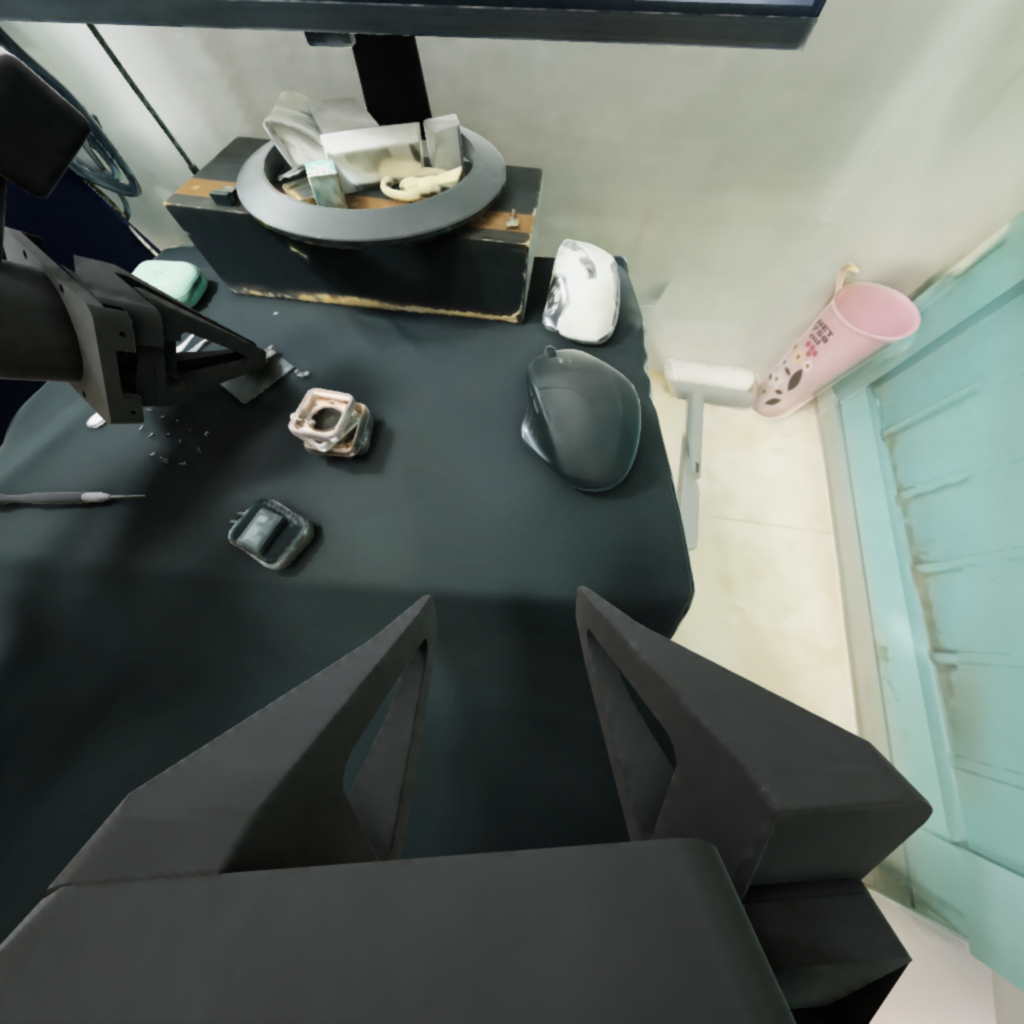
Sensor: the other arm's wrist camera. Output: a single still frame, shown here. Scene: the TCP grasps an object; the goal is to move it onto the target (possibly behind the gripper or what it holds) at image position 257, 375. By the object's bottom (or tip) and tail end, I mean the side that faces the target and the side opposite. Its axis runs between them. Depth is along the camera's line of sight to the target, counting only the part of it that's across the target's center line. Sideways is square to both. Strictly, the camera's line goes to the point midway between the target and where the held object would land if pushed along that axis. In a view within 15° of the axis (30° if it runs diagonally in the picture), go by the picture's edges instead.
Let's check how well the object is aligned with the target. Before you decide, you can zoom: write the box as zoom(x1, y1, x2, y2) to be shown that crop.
zoom(190, 290, 320, 420)
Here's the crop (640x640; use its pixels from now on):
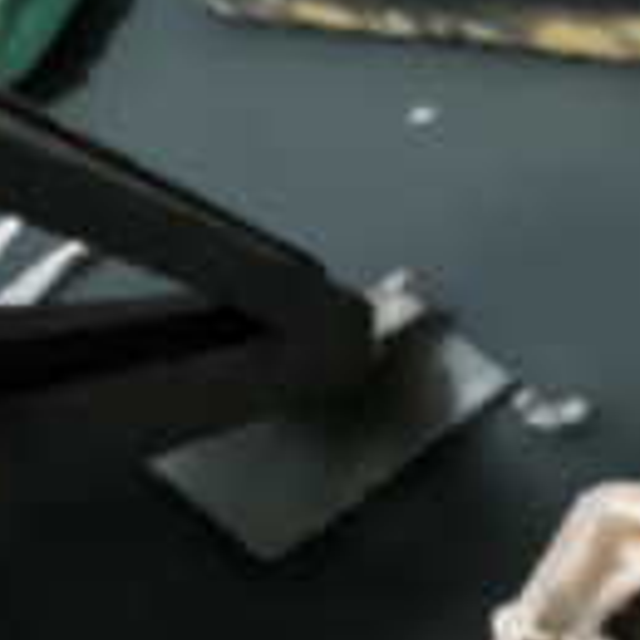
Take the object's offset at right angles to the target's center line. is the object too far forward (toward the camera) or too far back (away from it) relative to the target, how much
too far back, 7.7 mm
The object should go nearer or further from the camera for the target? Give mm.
Nearer, 7.7 mm.
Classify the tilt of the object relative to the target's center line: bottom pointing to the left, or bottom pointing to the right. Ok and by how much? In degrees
left, 1 degree
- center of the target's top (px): (330, 418)
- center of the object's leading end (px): (349, 353)
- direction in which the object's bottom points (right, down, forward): [-0.02, 0.34, 0.94]
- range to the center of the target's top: 35.8 cm
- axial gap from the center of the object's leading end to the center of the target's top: 2.0 mm
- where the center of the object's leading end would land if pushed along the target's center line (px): (358, 362)
